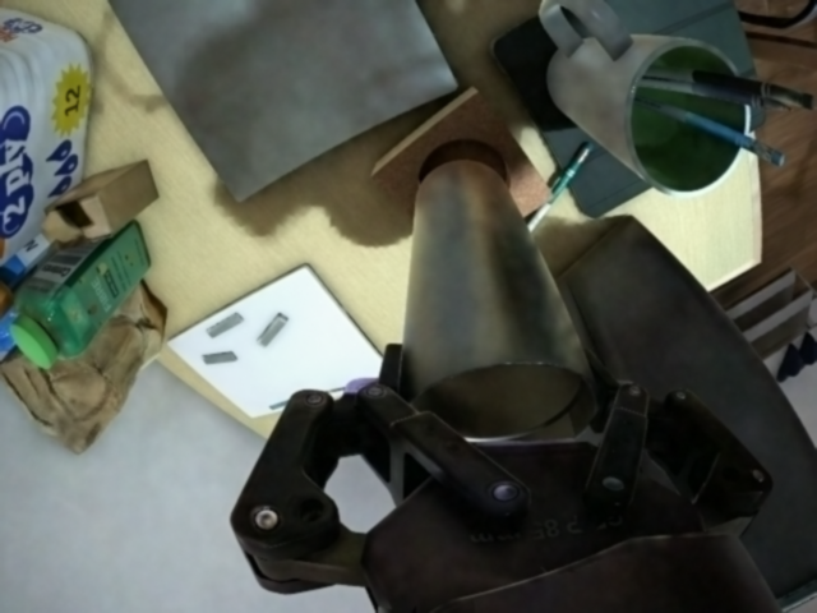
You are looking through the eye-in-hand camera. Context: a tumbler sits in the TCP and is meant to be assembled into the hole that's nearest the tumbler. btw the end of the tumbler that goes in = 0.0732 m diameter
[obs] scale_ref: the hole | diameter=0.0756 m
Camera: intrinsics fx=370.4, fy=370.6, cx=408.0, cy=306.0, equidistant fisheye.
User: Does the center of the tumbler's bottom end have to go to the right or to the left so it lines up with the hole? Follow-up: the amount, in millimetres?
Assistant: Right, 5 mm
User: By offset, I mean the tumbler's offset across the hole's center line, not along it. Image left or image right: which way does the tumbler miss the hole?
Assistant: Image left
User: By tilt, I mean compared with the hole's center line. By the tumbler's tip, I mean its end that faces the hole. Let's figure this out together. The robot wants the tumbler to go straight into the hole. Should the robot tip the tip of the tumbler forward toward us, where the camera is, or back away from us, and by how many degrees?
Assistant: Back away from us, 2 degrees.
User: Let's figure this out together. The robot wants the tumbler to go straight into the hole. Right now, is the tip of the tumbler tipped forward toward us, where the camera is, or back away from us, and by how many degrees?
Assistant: Forward toward us, 2 degrees.
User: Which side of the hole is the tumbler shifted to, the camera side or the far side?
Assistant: The far side, 7 mm.
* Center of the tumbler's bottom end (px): [462, 203]
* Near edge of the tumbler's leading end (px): [452, 160]
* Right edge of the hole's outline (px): [510, 174]
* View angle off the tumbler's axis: 26°
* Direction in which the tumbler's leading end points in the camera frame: [0.04, -0.66, 0.75]
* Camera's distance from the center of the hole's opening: 30.7 cm
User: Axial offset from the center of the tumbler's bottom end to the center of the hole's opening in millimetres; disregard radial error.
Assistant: Can't tell exactly from this far: roughly 16 to 48 mm. A closer look would settle it.
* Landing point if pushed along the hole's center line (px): [460, 192]
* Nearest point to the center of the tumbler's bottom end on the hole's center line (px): [467, 193]
